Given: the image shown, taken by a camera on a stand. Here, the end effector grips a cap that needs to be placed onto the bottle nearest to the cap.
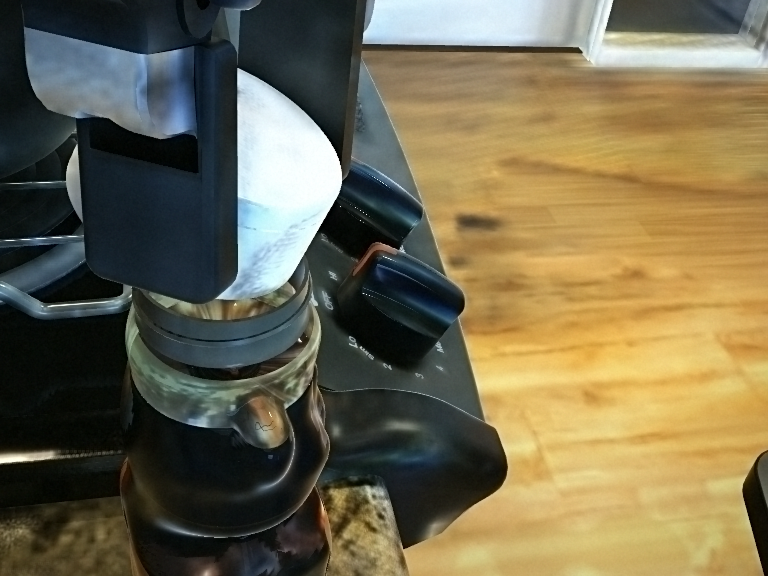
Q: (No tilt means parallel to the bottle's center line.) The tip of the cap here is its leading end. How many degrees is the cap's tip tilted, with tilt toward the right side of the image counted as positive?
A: -24°
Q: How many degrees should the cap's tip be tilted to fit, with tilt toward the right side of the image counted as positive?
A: 24°
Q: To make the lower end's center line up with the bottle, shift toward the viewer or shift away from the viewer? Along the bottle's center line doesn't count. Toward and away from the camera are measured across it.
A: away
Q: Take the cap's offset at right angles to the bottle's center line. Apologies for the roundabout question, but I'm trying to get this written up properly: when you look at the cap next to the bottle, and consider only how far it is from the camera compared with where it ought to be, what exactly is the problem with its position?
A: It's too close to the camera
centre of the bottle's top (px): (223, 266)
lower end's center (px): (188, 211)
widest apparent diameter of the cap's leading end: 250 px
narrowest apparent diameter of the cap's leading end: 140 px
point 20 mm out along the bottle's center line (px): (221, 177)
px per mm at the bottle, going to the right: 5.3
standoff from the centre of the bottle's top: 1.92 cm
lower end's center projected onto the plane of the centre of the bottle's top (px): (192, 299)
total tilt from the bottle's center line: 24 degrees
